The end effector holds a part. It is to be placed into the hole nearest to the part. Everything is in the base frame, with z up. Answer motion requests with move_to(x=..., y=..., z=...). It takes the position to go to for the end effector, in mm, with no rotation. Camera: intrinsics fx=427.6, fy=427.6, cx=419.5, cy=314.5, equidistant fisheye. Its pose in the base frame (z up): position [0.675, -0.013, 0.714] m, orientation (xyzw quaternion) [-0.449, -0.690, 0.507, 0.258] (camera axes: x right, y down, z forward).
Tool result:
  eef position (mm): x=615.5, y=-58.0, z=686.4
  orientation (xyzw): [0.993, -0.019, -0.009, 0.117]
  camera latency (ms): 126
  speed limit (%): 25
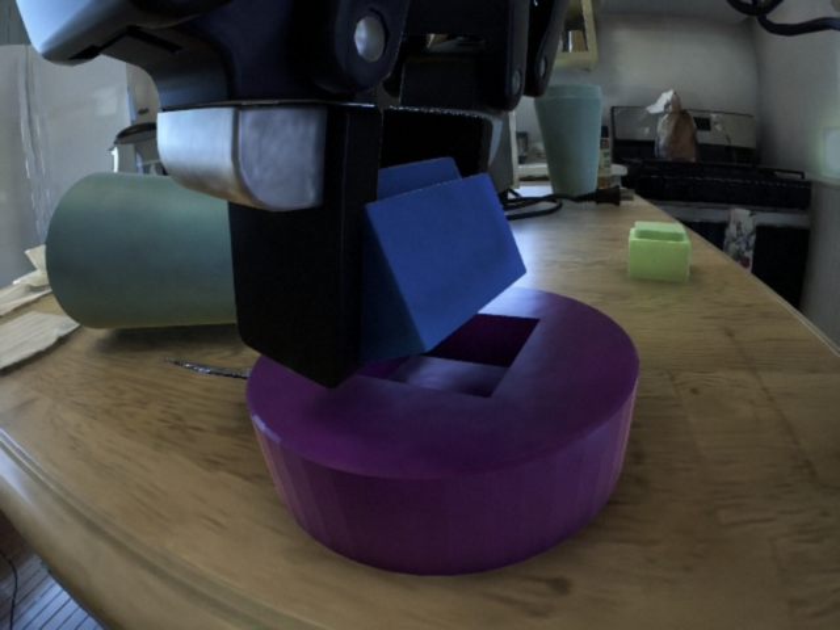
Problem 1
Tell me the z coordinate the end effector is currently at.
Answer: 686.4

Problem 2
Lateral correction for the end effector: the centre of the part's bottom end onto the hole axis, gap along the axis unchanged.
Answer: move_to(x=599.6, y=-61.3, z=686.4)

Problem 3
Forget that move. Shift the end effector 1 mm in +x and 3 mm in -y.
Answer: move_to(x=616.5, y=-61.0, z=686.4)
